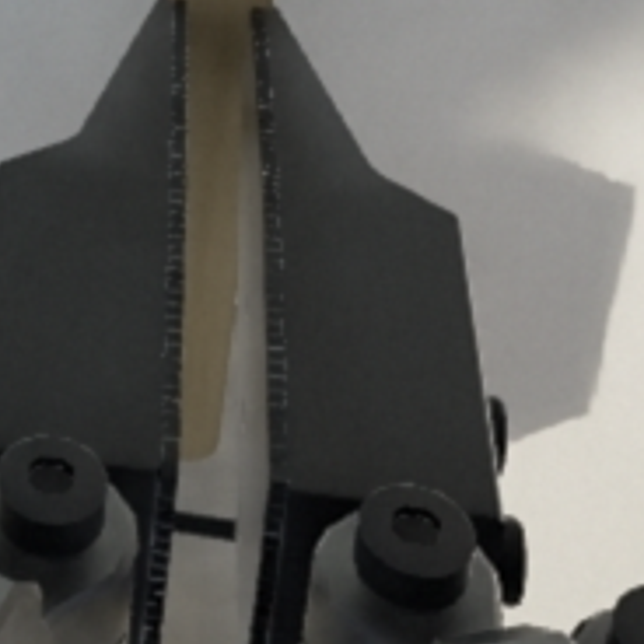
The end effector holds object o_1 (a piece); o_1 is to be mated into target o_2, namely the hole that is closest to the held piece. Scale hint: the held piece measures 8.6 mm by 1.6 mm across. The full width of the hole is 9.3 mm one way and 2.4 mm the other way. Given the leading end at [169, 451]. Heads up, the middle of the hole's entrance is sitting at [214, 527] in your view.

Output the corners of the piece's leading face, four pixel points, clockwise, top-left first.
[127, 439], [212, 449], [212, 464], [126, 453]

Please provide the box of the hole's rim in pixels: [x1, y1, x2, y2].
[164, 510, 263, 544]

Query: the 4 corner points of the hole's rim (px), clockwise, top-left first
[165, 510], [263, 525], [263, 544], [164, 529]

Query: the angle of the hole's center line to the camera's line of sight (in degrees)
45

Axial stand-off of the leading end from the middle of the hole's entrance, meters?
0.0077 m

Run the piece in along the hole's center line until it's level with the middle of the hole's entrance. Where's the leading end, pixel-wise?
[162, 513]

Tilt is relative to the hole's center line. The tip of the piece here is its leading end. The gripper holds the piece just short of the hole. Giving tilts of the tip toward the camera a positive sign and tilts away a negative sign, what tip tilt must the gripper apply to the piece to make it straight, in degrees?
+5°

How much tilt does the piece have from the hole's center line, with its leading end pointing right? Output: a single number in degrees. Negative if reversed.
0
